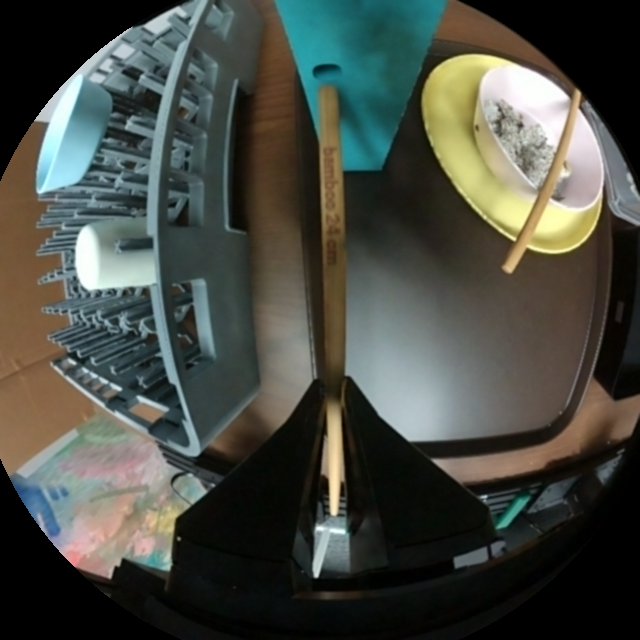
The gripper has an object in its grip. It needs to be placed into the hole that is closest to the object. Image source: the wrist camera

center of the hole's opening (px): (327, 72)
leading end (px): (327, 88)
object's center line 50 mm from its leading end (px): (332, 205)
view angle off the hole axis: 46°
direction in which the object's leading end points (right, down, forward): [-0.03, -0.95, -0.31]
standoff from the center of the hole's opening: 1 mm
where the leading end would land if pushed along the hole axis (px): (327, 85)
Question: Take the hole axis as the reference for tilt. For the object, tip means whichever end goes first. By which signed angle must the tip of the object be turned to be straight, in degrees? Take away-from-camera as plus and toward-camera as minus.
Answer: +4°
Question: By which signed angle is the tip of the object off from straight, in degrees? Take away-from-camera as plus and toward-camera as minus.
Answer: -4°
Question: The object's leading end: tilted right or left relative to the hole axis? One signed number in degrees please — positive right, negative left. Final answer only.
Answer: 1
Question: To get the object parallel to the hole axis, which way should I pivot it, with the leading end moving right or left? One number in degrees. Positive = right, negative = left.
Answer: -1
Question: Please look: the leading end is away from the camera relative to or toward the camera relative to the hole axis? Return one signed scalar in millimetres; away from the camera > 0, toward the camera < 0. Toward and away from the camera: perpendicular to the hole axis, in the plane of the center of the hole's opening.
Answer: 9
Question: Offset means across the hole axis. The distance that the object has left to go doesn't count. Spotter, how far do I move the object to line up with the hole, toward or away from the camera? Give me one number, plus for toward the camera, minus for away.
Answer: +9 mm
